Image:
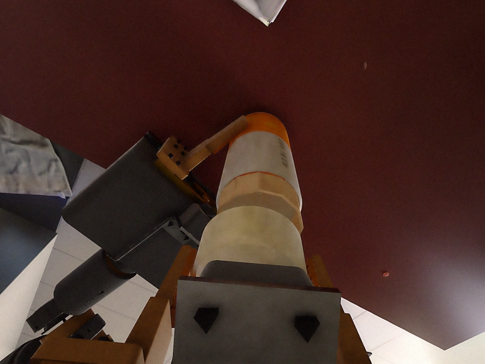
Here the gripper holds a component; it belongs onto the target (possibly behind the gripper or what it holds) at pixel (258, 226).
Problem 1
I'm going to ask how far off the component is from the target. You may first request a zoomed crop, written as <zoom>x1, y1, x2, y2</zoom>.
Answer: <zoom>180, 140, 370, 330</zoom>
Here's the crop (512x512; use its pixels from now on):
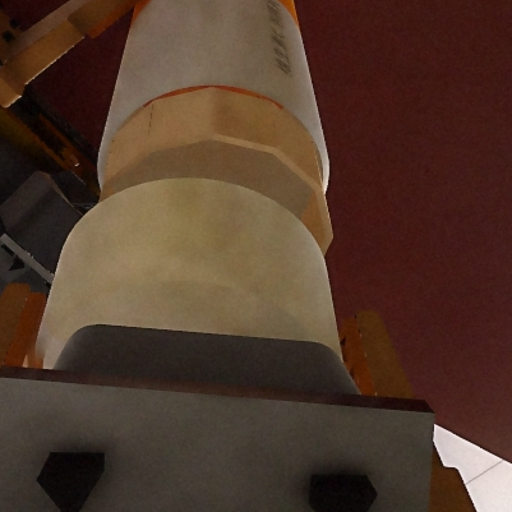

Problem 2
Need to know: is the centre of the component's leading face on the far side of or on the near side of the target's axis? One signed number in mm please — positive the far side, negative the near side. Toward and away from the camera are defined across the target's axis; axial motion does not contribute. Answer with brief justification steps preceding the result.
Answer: Leading end at (191, 287), target at (211, 234)
Gap along the axis ≈ 10.1 mm
Pushed straight on, it lands at (193, 251)
Its miss has a component of 17.7 px to the far side
Scale that way ≈ 3.82 px/mm
Offset = 17.7 / 3.82 = 4.6 mm
Answer: +4.6
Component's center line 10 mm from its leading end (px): (189, 326)
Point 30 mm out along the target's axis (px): (209, 354)
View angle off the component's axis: 44°
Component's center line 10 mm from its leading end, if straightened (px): (189, 327)
